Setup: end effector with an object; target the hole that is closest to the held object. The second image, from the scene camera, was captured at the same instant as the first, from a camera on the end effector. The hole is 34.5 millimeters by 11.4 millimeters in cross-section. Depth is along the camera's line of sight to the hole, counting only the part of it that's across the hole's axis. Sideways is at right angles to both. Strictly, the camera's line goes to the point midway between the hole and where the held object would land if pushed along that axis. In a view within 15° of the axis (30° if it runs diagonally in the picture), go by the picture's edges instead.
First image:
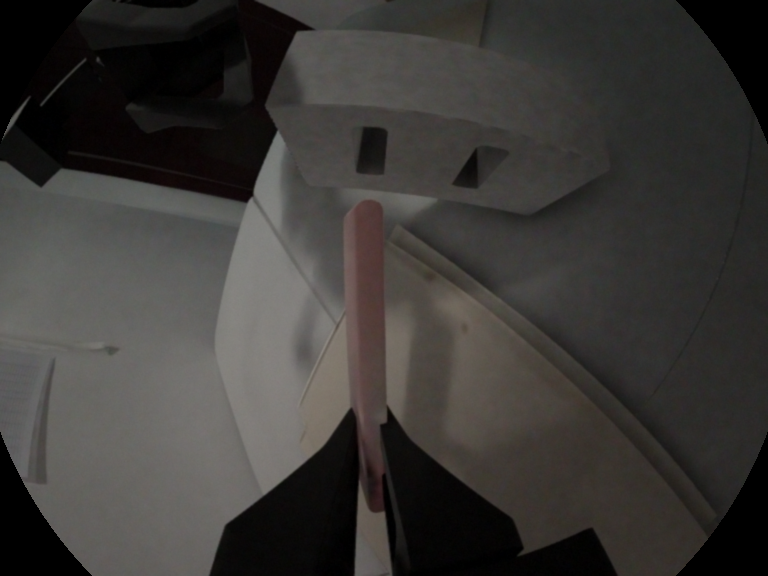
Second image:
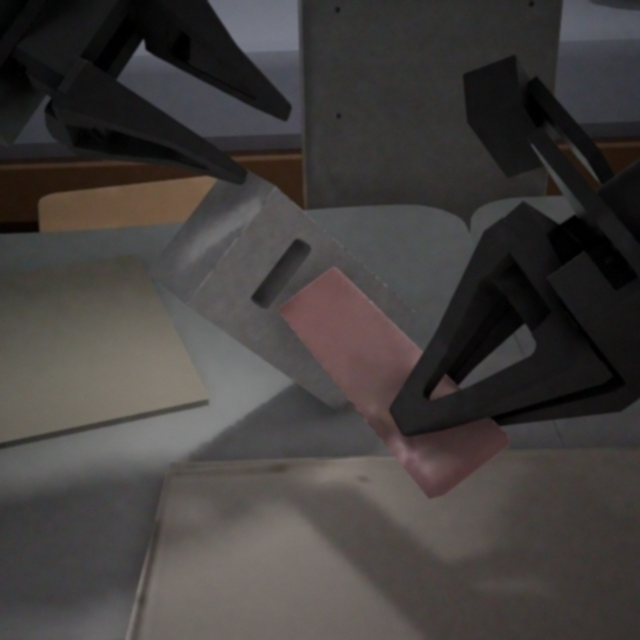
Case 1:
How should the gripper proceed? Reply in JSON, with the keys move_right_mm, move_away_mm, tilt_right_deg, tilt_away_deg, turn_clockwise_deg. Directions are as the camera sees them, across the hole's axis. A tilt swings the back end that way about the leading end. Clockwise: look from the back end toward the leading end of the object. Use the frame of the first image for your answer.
{"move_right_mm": 0.8, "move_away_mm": 0.4, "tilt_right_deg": -8, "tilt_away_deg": -9, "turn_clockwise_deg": -13}
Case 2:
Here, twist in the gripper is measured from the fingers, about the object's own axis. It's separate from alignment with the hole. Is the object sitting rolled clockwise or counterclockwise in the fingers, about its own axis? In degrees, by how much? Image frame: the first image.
12° clockwise
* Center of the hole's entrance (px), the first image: (369, 154)
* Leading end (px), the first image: (360, 205)
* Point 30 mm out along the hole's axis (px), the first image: (358, 234)
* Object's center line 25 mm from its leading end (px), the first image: (361, 280)
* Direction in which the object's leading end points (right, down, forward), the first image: [-0.01, -0.99, -0.11]
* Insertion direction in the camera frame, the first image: [0.10, -0.99, 0.05]
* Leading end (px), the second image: (306, 289)
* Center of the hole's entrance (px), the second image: (281, 273)
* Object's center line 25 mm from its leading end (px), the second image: (337, 323)
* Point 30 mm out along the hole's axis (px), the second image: (319, 300)
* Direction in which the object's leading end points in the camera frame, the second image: [-0.51, -0.57, 0.65]
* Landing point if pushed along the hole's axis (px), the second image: (281, 271)
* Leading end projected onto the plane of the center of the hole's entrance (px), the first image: (367, 153)
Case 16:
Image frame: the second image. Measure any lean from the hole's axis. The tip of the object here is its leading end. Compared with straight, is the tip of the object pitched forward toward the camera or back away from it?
The tip is pitched forward toward the camera.
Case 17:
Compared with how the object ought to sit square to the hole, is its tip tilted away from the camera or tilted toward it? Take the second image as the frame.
Toward it
